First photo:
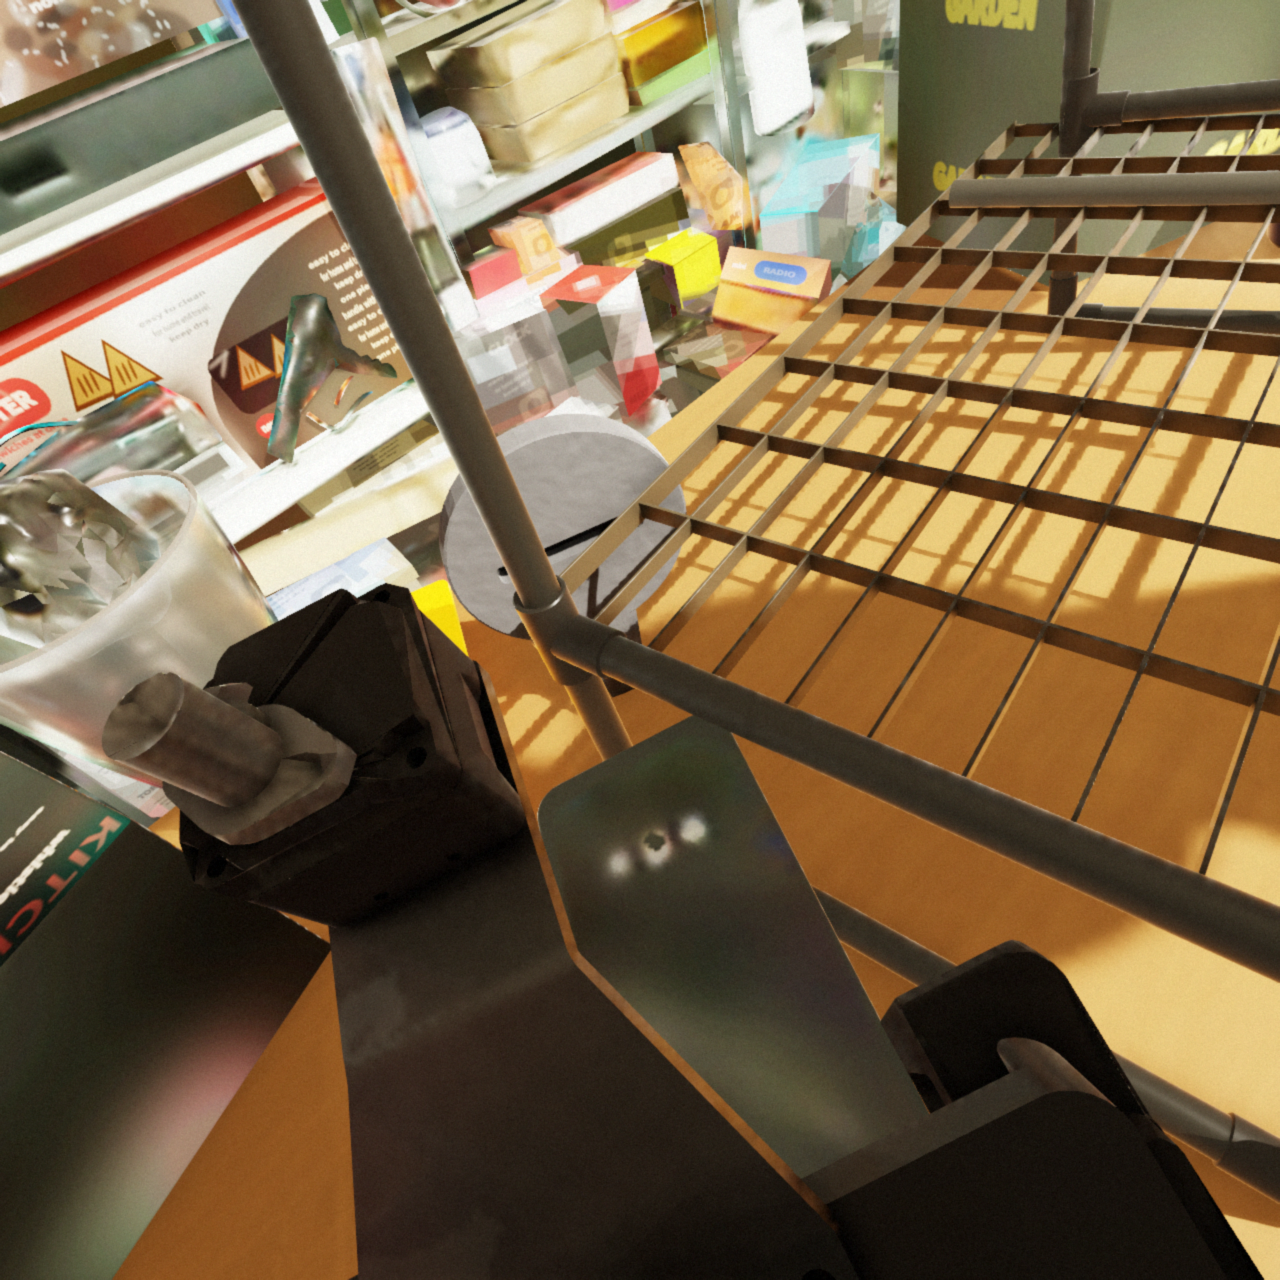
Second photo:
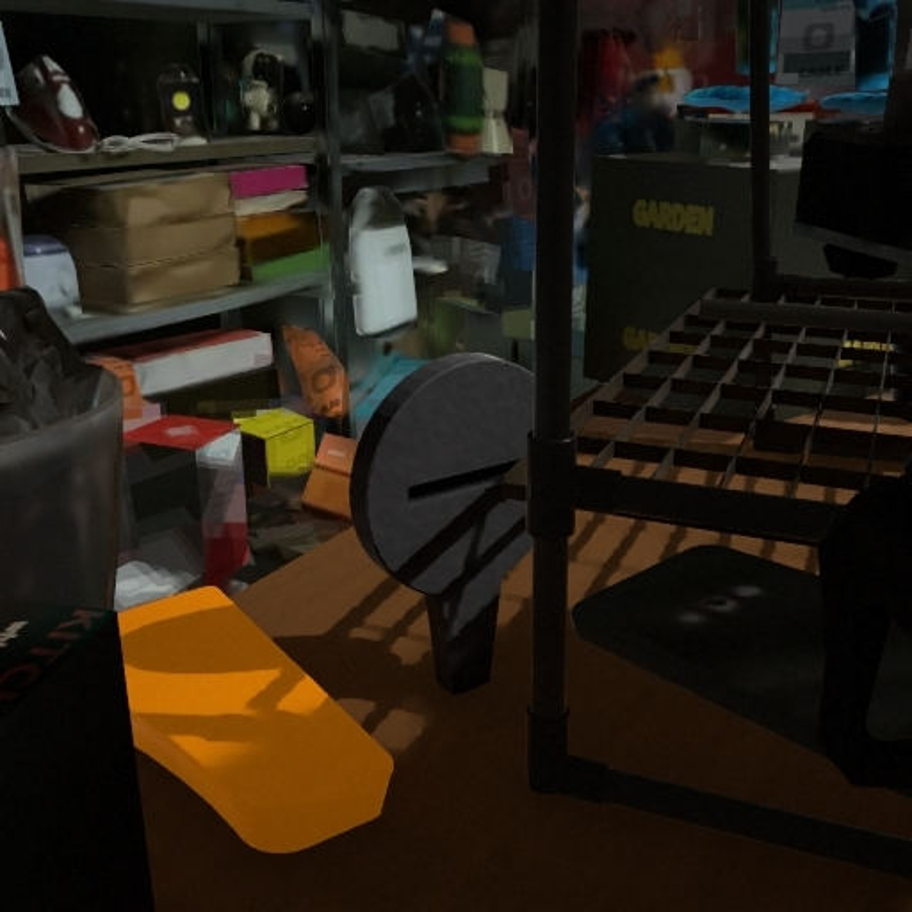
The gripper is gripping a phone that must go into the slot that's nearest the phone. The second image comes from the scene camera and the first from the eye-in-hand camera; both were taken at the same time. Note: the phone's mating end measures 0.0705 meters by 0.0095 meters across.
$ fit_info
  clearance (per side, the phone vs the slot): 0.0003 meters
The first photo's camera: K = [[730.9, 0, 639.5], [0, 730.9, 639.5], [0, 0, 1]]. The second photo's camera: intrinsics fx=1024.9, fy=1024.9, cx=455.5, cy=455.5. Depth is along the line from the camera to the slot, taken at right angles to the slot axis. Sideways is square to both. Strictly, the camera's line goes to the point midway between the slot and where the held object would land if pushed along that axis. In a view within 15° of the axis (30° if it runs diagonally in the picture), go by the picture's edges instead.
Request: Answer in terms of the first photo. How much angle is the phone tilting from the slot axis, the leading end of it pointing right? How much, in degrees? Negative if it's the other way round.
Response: 3
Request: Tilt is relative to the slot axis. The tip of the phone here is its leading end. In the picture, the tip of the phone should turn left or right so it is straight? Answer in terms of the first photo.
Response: left
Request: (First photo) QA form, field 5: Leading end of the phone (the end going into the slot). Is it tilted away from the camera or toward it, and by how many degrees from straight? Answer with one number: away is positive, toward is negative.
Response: 8°
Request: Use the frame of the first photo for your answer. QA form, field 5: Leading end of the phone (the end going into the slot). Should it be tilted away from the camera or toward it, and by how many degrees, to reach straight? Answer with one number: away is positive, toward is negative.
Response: -8°
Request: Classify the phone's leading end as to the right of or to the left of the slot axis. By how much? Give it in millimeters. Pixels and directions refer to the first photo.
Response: Left, 14.8 mm
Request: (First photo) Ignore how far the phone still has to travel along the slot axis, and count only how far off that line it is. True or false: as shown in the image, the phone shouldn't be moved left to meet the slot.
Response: True
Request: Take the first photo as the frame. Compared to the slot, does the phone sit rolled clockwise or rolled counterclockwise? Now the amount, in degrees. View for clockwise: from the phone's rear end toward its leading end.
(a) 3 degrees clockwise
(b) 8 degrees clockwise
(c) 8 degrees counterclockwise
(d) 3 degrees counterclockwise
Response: c
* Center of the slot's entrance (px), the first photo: x=571, y=546
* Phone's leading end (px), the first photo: x=628, y=756
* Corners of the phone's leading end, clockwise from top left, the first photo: x=544, y=789, x=702, y=707, x=711, y=724, x=557, y=803
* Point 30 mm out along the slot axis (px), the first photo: x=591, y=585
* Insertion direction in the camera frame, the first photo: [-0.34, -0.65, 0.68]
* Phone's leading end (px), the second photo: x=636, y=583
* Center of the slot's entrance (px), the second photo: x=473, y=481
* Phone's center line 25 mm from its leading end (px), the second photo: x=685, y=602
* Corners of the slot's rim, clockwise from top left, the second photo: x=408, y=487, x=533, y=455, x=533, y=475, x=408, y=508
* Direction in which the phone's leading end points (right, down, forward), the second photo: [-0.52, -0.15, 0.84]
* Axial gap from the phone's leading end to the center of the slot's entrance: 120.4 mm
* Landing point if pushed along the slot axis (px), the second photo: x=447, y=484
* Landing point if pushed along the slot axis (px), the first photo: x=540, y=557
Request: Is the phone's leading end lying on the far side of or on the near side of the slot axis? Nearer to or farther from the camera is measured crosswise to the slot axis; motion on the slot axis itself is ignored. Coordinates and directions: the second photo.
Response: Near side
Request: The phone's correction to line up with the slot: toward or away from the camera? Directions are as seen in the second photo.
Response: Away
